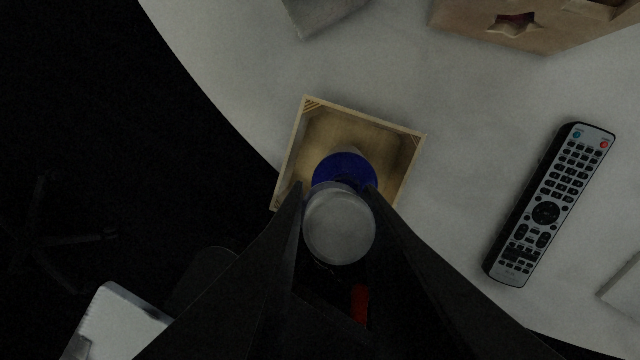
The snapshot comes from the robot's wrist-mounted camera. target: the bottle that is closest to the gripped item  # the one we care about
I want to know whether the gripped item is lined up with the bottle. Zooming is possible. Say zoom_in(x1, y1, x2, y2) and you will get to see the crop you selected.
zoom_in(260, 130, 420, 290)
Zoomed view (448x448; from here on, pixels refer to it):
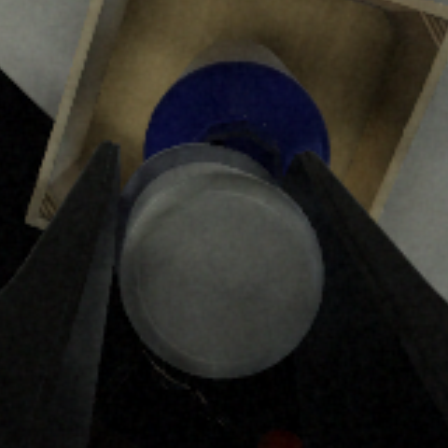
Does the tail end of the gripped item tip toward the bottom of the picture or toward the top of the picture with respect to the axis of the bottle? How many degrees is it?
11 deg up
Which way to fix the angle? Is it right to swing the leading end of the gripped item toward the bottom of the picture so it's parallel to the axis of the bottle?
no
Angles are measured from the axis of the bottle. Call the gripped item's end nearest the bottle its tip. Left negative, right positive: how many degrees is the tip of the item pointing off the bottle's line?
-7°
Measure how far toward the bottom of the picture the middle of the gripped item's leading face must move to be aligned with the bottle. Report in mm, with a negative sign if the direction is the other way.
0.9
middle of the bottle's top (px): (235,178)
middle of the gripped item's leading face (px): (195,224)
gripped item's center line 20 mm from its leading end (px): (205,240)
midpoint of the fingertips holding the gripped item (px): (198,159)
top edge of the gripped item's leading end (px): (194,143)
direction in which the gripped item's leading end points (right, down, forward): [-0.03, 0.01, 1.00]
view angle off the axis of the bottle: 14 deg
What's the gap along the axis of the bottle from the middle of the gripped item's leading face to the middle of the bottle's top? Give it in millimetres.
Can't tell exactly when looking along the axis: about 25 to 42 mm. A side view would settle it.
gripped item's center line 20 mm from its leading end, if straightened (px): (187,267)
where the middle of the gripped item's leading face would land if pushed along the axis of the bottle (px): (204,173)
